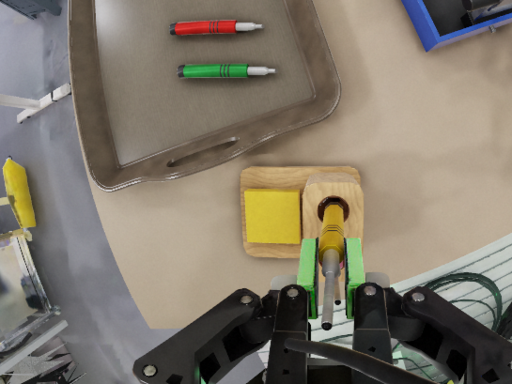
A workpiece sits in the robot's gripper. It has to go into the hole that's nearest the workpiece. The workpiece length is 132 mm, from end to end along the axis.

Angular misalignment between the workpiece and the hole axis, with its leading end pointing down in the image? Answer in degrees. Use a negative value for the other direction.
-4

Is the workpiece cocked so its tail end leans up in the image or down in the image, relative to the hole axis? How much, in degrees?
4° down

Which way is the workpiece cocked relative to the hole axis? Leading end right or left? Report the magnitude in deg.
3° right
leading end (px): [334, 209]
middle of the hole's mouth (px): [333, 211]
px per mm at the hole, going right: 1.3

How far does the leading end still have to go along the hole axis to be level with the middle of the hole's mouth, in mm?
Can't tell exactly from nearly end-on: probably 0 to 20 mm. A look from the side would settle it.
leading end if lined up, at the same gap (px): [333, 212]
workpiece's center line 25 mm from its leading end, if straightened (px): [335, 219]
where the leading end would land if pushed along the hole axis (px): [333, 208]
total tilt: 5°
